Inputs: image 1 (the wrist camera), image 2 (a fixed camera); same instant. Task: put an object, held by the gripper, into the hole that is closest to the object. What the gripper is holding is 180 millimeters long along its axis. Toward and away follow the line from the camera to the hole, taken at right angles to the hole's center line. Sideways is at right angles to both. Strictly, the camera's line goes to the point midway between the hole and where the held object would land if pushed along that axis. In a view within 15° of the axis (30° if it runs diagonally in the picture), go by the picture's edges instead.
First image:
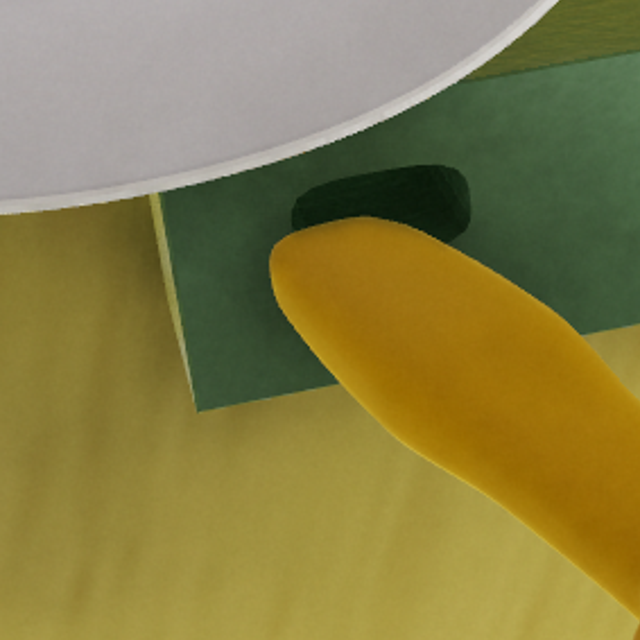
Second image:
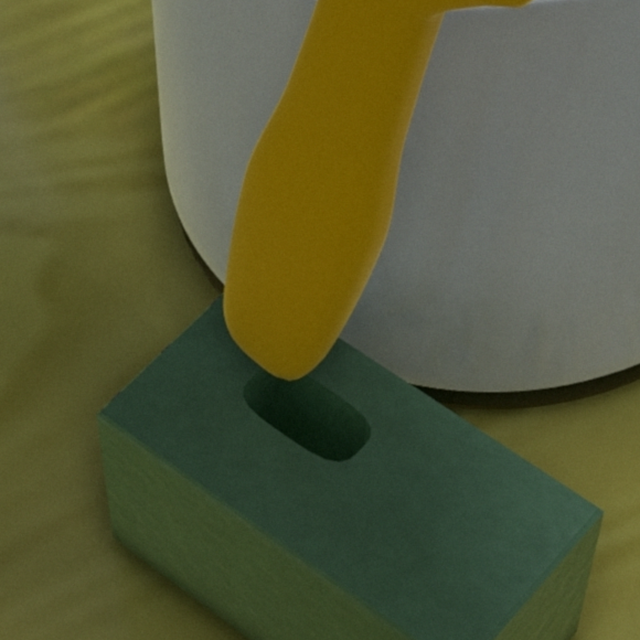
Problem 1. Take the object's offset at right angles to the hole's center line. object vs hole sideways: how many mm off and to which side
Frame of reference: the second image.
6.5 mm, left

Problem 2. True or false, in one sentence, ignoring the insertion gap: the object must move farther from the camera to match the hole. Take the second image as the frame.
False, it must not move farther from the camera.

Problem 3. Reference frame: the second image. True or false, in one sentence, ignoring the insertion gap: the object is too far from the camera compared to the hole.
True, it is too far from the camera.

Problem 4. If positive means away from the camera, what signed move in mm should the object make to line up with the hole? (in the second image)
-6.2 mm

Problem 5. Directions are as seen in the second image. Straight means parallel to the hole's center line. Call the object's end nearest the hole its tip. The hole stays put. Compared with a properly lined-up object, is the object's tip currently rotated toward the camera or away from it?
The tip is rotated 7.4° away from the camera.

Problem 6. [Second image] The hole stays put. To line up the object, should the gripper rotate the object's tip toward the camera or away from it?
Rotate the tip 7.4° toward the camera.

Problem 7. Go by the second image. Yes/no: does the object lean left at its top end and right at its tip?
no
